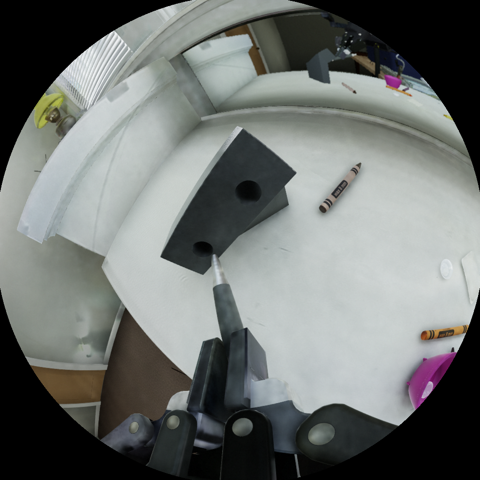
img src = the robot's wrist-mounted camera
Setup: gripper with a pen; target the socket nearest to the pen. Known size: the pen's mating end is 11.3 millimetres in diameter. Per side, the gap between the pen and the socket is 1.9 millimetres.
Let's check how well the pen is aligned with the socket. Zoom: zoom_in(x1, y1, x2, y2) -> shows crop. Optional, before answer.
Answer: zoom_in(170, 200, 280, 310)
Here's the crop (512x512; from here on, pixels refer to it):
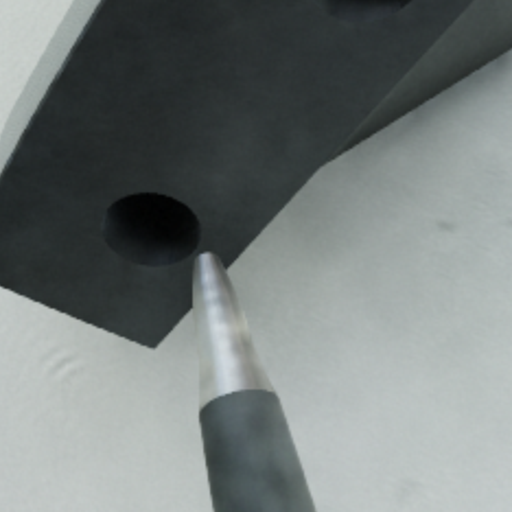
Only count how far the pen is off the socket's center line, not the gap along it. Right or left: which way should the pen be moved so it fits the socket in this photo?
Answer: left
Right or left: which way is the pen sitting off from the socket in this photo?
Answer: right
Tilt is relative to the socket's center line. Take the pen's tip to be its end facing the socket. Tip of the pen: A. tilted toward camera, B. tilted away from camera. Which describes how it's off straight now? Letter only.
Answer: A
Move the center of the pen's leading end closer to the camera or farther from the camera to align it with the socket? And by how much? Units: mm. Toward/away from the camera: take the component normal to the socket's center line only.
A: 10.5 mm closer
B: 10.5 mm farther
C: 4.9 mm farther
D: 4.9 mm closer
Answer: C
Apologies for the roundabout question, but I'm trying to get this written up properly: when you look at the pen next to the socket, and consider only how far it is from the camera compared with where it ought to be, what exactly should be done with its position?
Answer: Move it farther from the camera
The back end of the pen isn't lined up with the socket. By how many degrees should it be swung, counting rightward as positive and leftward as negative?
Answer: -11°
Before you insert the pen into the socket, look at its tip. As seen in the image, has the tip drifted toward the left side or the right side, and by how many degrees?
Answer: The left side, 11 degrees
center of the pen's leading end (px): (206, 259)
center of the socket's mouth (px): (151, 231)
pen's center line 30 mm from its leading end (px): (250, 456)
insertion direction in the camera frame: [-0.08, -0.64, 0.76]
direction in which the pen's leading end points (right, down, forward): [-0.26, -0.72, 0.65]
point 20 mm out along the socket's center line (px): (140, 334)
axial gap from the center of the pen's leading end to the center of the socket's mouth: 9.8 mm
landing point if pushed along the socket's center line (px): (208, 211)
